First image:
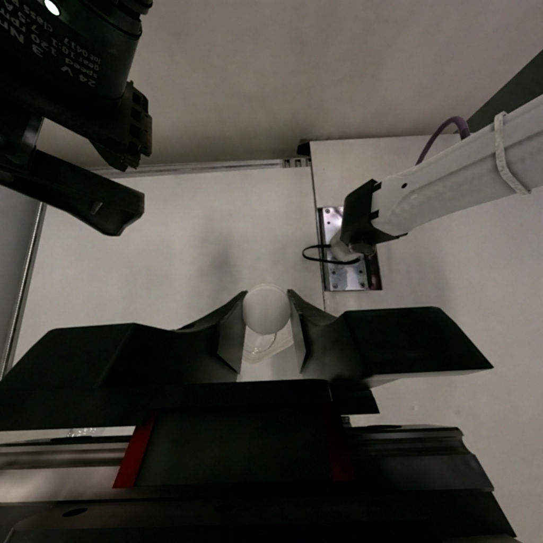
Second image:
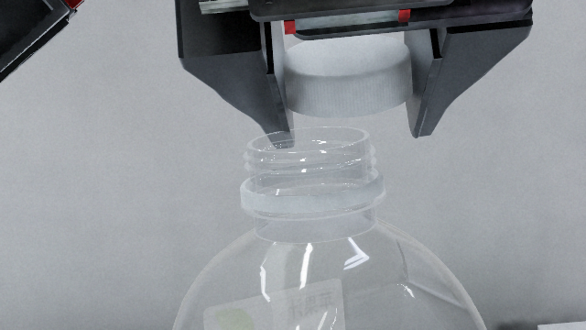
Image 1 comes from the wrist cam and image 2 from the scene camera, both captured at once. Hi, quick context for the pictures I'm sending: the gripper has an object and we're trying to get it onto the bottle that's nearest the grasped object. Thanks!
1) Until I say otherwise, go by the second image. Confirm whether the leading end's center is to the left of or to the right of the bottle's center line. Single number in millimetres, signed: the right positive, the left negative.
12.4

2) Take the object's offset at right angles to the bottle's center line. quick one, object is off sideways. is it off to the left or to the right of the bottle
to the right

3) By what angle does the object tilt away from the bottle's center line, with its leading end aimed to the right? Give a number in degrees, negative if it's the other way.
-0.2

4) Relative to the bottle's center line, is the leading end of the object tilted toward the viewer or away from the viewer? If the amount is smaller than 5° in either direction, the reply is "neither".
Away

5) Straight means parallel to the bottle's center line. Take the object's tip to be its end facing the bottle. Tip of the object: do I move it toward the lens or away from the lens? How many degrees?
Toward the lens, 11.0°

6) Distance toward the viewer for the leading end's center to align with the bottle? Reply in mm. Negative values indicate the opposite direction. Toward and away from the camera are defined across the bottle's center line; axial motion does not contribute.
22.7

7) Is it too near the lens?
No
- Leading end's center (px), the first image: [266, 306]
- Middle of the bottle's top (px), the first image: [253, 333]
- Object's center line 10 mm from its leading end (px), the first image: [266, 309]
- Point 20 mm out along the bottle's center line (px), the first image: [250, 338]
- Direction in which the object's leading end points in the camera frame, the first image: [0.01, -0.02, 1.00]
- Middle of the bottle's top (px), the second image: [308, 138]
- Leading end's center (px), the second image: [347, 93]
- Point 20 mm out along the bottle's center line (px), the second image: [301, 68]
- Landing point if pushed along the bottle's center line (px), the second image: [349, 120]
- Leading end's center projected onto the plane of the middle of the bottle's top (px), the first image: [267, 306]
